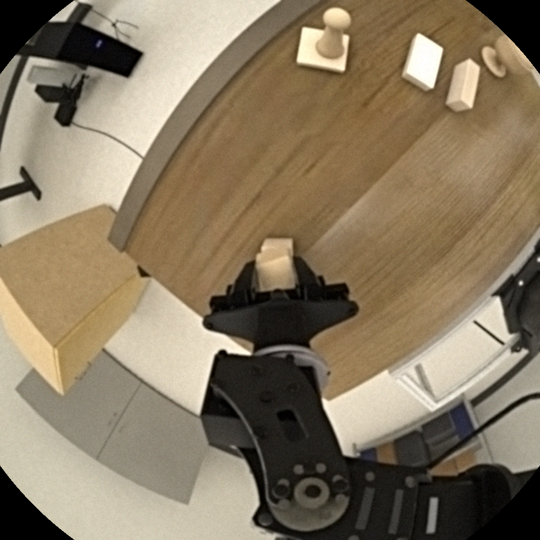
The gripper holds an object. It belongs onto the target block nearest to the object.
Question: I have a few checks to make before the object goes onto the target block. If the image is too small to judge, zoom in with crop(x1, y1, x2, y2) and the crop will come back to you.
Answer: crop(210, 200, 310, 300)
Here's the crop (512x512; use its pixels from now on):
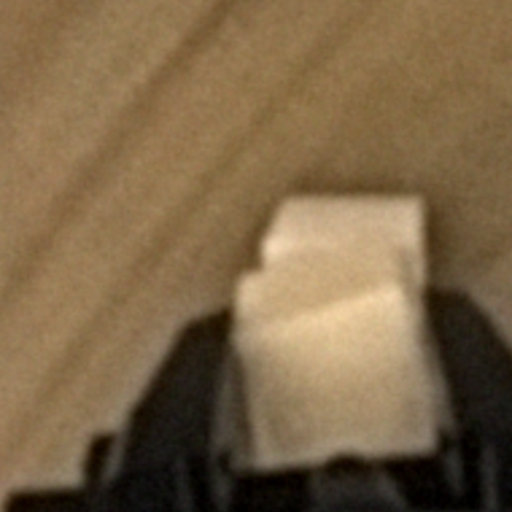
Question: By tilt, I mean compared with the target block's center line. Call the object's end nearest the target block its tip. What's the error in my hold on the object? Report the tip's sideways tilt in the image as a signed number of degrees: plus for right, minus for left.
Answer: -7.1°
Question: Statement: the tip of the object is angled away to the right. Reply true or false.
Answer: false
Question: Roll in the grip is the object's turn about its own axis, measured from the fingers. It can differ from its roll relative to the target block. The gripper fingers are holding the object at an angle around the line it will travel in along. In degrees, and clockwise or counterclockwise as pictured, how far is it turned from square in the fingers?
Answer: 12.0 degrees, counterclockwise
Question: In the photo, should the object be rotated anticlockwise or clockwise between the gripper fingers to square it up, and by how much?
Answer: It should be rotated 12.0° clockwise between the fingers.
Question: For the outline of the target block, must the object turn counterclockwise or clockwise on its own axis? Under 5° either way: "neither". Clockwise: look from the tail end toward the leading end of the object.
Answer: clockwise
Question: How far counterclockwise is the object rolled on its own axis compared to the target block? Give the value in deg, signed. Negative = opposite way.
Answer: 15.9
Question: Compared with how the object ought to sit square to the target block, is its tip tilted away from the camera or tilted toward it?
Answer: Away from the camera
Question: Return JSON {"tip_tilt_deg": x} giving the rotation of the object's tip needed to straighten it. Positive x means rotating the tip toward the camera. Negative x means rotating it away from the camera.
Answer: {"tip_tilt_deg": 2.7}
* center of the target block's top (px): (341, 314)
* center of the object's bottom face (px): (338, 321)
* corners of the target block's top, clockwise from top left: (262, 243), (416, 243), (417, 383), (271, 380)
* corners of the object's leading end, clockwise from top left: (240, 276), (388, 229), (432, 364), (290, 407)
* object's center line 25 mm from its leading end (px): (342, 380)
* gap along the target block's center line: 4.0 mm
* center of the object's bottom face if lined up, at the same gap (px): (339, 323)
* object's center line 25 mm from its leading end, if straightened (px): (322, 382)
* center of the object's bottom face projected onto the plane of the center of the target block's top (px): (340, 313)
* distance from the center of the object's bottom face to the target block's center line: 0.4 mm
